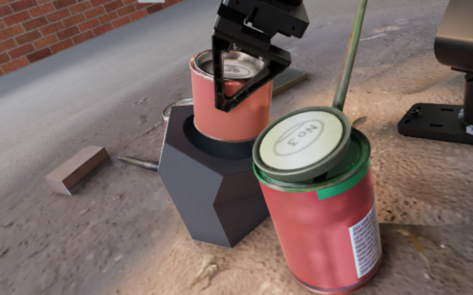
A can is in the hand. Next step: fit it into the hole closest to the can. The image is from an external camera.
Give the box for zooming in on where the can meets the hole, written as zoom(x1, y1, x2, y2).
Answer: zoom(150, 10, 320, 180)
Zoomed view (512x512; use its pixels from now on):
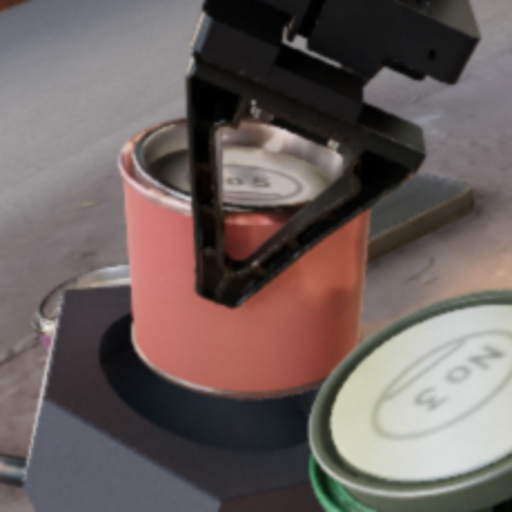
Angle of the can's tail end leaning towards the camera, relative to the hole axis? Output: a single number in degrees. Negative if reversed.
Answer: 3
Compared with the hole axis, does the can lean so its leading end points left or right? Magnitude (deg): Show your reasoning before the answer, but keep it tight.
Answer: Leading end at (247, 333)
50 mm back along its center line: (250, 201)
If it were straight, that would be at (291, 207)
The difference has a component of 40.8 px left
At about 3.11 px/mm, that's 40.8 / 3.11 = 13.1 mm
Its tail end leans asin(13.1 / 50) = 15° that way, so its leading end points right
Answer: right, 15 degrees
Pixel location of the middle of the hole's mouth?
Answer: (216, 373)
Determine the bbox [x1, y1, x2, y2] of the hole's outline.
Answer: [99, 306, 329, 452]
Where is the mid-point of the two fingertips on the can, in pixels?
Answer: (229, 237)
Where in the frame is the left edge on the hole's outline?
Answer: (103, 334)
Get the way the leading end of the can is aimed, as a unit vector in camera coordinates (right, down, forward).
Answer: [-0.03, 0.80, 0.60]
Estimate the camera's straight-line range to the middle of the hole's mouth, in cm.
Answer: 36.6 cm
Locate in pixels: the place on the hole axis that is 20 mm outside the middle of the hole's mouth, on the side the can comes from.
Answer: (232, 328)
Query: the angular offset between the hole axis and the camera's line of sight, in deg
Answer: 56 degrees
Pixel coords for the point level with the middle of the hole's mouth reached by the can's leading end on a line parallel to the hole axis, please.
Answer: (231, 376)
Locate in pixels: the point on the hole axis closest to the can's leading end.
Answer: (231, 329)
